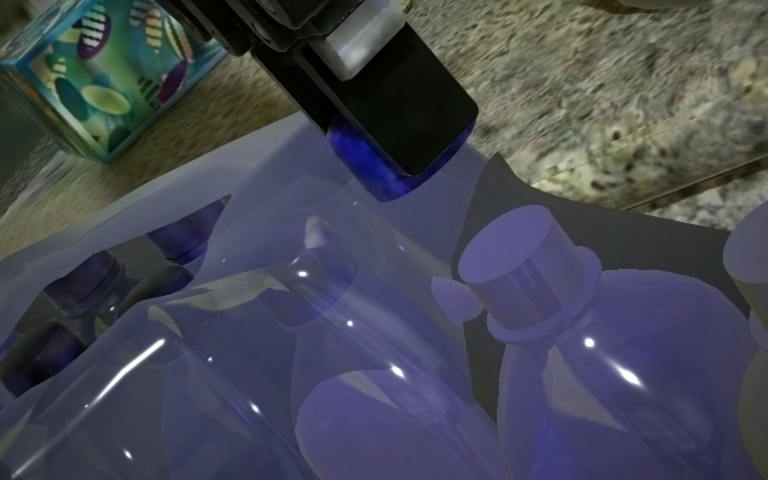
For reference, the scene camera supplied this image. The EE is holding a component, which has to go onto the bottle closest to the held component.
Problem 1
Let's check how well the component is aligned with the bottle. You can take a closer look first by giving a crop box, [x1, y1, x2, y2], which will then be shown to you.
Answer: [230, 60, 560, 390]
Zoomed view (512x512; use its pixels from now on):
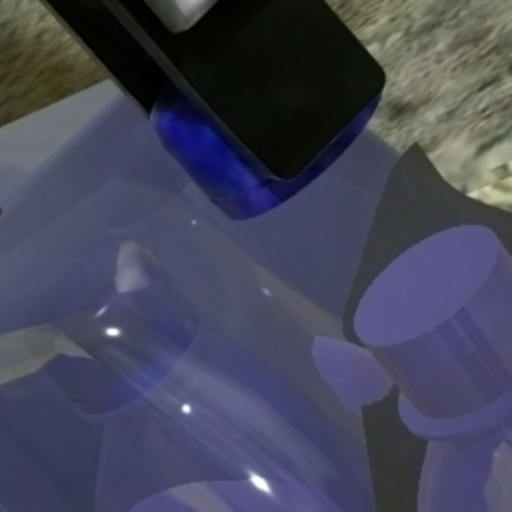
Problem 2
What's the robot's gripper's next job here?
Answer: Swing the component's upper end 4 deg right and 4 deg towards the camera, pivoting on its bottom. Shift the component 2.0 mm right and 4.4 mm towards the camera. Then guide it straight on.
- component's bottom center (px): (302, 146)
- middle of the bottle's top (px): (424, 283)
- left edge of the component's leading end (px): (225, 215)
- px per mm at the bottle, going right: 6.6
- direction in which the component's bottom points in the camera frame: [0.65, 0.69, 0.33]
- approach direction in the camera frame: [0.58, 0.71, 0.40]
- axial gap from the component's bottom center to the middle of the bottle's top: 28.1 mm
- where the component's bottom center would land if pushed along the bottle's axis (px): (406, 281)
